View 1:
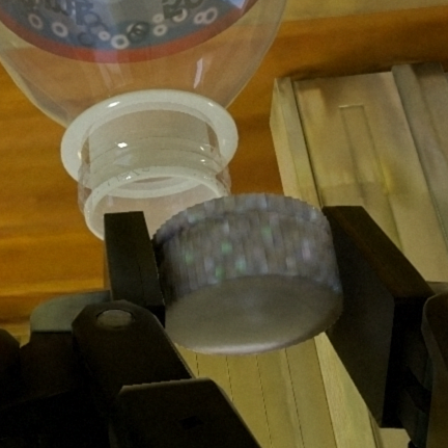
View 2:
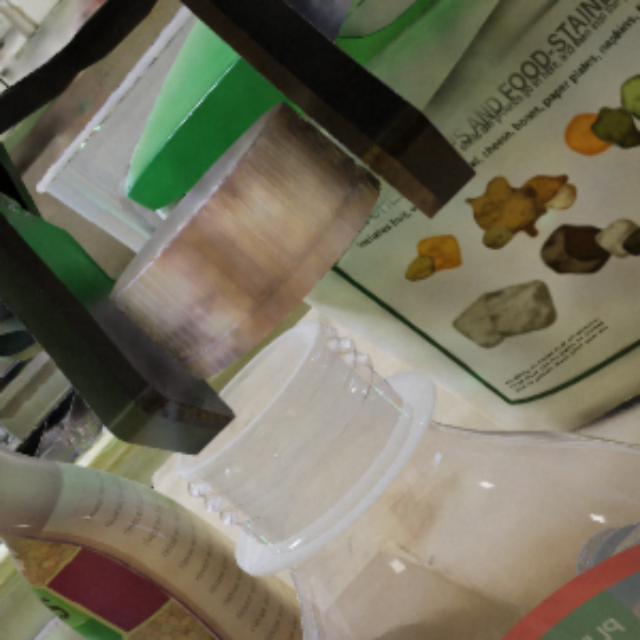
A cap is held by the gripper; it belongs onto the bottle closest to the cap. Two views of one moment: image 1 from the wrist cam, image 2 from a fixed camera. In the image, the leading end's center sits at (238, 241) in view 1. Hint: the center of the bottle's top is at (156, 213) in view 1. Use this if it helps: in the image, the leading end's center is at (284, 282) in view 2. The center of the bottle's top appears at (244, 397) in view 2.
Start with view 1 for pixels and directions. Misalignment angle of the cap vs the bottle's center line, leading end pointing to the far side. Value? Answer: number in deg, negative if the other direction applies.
+0.5
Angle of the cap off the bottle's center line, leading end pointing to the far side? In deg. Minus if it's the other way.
+0.5
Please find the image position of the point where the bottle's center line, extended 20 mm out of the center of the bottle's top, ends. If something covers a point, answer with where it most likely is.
(168, 318)
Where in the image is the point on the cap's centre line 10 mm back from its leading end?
(246, 293)
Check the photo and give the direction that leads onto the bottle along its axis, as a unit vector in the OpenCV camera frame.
[-0.04, -0.82, 0.57]
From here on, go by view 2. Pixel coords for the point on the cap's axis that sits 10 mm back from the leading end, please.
(220, 226)
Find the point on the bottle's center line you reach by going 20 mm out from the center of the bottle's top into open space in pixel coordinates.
(120, 290)
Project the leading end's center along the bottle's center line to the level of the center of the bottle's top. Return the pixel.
(323, 317)
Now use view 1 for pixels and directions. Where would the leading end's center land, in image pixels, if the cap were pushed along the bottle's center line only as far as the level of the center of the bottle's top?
(233, 210)
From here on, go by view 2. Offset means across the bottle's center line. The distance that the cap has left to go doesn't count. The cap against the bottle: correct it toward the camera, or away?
away
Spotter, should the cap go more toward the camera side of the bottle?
No
